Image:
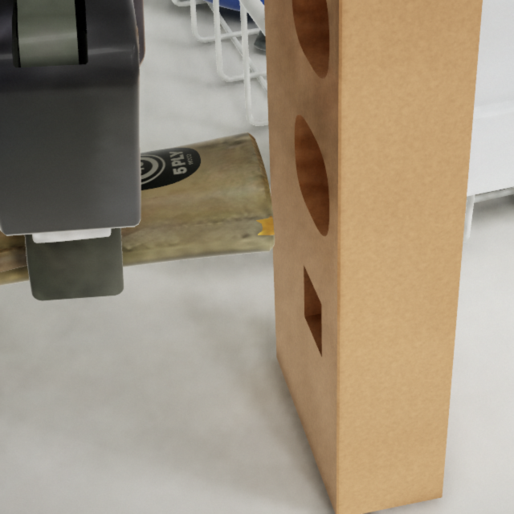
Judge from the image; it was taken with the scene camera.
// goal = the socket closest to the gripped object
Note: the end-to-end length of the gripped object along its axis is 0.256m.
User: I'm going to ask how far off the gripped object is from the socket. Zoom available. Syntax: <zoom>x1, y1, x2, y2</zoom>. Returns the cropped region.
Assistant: <zoom>90, 60, 370, 340</zoom>
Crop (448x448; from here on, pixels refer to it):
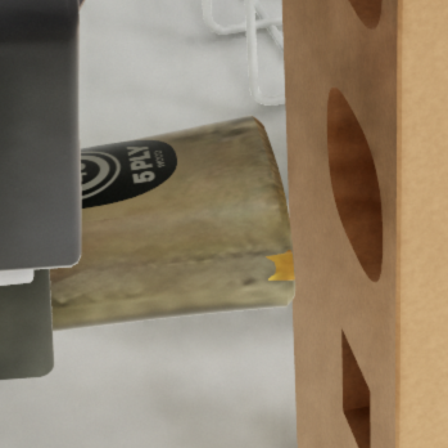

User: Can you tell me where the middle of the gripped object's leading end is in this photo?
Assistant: (279, 208)

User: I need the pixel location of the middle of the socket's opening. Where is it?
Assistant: (353, 183)

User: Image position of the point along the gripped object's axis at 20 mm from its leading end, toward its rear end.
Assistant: (156, 225)

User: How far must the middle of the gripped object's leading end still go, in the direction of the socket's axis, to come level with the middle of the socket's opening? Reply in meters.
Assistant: 0.013 m

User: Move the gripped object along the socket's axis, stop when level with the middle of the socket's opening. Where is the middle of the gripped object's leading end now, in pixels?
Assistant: (359, 196)

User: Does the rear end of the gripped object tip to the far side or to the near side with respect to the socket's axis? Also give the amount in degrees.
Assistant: 5 degrees to the far side

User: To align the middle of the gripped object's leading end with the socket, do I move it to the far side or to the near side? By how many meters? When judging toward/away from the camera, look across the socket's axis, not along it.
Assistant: 0.003 m to the far side
